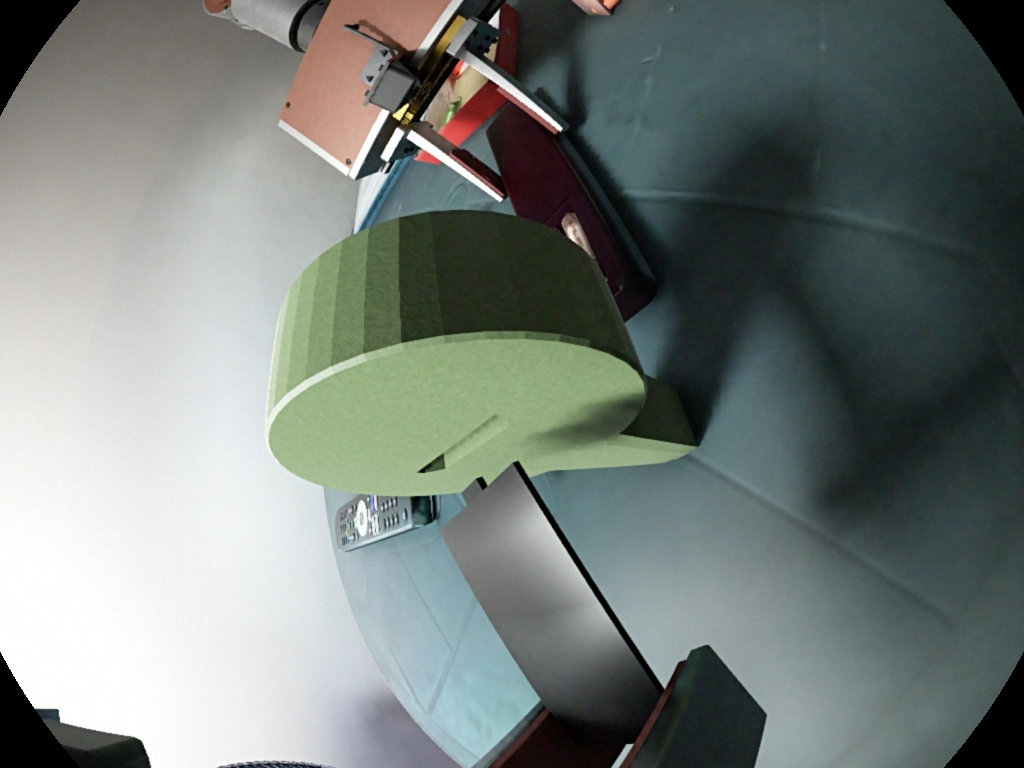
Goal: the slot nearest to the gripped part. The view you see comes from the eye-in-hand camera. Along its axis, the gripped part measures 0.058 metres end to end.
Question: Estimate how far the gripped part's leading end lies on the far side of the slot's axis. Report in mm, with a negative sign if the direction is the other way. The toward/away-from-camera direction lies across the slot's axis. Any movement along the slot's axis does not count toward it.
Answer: 0
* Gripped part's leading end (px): (471, 485)
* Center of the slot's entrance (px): (461, 449)
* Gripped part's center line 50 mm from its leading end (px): (611, 709)
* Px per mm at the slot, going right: 5.2
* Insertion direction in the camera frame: [-0.19, -0.87, 0.46]
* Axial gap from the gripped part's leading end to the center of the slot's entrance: 7 mm
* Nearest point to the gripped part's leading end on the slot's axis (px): (467, 485)
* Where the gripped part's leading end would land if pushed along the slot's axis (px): (465, 448)
